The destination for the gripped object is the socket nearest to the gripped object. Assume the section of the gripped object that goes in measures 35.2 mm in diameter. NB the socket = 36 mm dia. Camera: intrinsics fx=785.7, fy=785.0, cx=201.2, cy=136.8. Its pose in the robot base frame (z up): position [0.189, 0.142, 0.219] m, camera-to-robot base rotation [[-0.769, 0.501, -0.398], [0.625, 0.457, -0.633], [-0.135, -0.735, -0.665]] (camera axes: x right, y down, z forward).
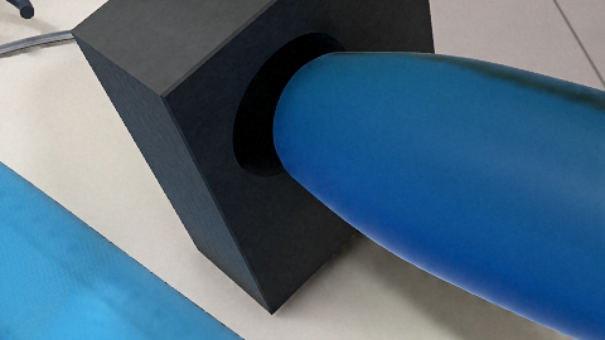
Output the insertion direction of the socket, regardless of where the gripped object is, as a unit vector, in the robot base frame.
[0.00, -1.00, 0.00]

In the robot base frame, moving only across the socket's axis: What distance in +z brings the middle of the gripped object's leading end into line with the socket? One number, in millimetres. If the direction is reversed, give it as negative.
3.0

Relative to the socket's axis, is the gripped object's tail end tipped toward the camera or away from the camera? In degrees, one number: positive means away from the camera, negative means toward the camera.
-11

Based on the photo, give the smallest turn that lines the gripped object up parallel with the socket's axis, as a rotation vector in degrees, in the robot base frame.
[-13, 0, 0]

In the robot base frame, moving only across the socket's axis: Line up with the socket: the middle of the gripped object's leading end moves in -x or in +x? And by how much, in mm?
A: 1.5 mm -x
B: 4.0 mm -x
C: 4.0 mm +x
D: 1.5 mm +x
C

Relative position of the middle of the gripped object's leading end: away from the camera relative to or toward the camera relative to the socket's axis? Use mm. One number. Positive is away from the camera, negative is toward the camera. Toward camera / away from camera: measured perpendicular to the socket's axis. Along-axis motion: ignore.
4.8

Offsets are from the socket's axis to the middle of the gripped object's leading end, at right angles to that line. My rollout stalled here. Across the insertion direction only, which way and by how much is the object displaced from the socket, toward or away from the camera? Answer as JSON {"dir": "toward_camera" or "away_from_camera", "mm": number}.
{"dir": "away_from_camera", "mm": 4.8}

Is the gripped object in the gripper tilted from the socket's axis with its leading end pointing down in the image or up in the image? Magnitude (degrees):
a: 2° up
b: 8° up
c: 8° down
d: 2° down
c

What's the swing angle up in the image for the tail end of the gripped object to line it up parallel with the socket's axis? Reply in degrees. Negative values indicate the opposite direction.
-8

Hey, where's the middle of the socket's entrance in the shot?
(293, 107)

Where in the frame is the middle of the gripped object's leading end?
(317, 115)

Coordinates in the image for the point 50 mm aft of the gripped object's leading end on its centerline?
(511, 186)

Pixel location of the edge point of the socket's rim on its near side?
(250, 81)

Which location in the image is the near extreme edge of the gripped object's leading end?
(277, 92)

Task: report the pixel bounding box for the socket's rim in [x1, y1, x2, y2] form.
[232, 32, 349, 176]

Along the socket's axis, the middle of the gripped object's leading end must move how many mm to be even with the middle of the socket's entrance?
3.4 mm

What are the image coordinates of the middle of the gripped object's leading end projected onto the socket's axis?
(304, 114)

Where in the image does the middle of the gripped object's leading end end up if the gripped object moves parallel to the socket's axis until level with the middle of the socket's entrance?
(306, 108)

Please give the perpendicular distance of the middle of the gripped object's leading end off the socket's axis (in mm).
5.0 mm
